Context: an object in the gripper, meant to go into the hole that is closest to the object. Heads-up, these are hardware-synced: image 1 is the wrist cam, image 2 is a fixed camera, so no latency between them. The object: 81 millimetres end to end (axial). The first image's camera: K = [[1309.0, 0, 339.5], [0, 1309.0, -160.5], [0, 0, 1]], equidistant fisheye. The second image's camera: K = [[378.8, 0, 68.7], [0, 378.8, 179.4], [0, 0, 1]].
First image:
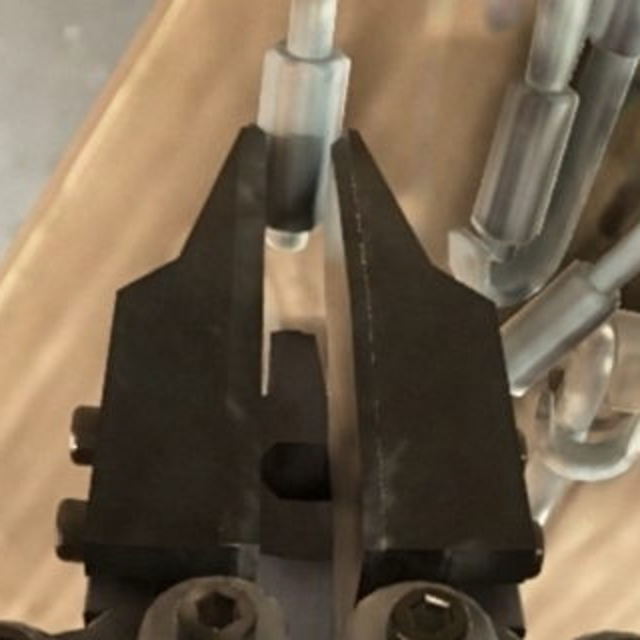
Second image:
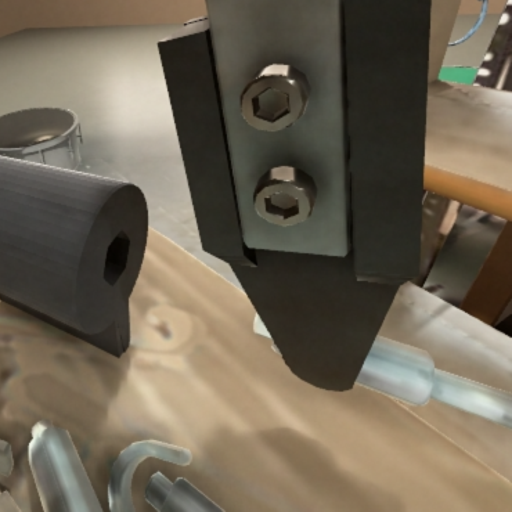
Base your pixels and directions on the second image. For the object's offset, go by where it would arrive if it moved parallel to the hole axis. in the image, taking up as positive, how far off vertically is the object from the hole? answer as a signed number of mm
-2.7 mm
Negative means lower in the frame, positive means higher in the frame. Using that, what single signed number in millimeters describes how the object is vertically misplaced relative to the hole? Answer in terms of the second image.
-2.7 mm
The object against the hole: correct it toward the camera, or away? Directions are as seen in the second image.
toward the camera
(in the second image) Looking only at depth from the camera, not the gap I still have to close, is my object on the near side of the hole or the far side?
It's on the far side.
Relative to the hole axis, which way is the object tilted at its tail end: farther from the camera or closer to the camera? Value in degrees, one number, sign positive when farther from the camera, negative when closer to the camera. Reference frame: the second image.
-1
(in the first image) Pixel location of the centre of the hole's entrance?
(303, 471)
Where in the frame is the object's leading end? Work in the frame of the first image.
(285, 245)
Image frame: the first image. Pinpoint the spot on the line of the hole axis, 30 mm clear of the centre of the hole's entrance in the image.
(329, 251)
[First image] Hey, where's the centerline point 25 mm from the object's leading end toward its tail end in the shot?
(310, 37)
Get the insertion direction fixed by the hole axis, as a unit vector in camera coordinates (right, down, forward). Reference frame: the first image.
[-0.10, 0.97, 0.21]
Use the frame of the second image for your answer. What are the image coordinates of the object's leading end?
(254, 320)
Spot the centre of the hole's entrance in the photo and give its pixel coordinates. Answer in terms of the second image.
(117, 258)
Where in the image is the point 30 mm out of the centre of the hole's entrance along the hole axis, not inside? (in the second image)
(286, 314)
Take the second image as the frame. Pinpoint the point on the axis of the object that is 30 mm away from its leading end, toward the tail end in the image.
(489, 402)
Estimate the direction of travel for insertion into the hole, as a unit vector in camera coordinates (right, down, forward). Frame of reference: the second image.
[-0.82, -0.18, 0.54]
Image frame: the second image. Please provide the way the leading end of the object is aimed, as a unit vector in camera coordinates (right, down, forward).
[-0.81, -0.17, 0.56]
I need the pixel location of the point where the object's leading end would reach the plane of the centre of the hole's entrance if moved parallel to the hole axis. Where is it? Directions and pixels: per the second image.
(128, 275)
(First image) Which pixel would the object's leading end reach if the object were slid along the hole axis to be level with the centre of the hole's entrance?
(267, 424)
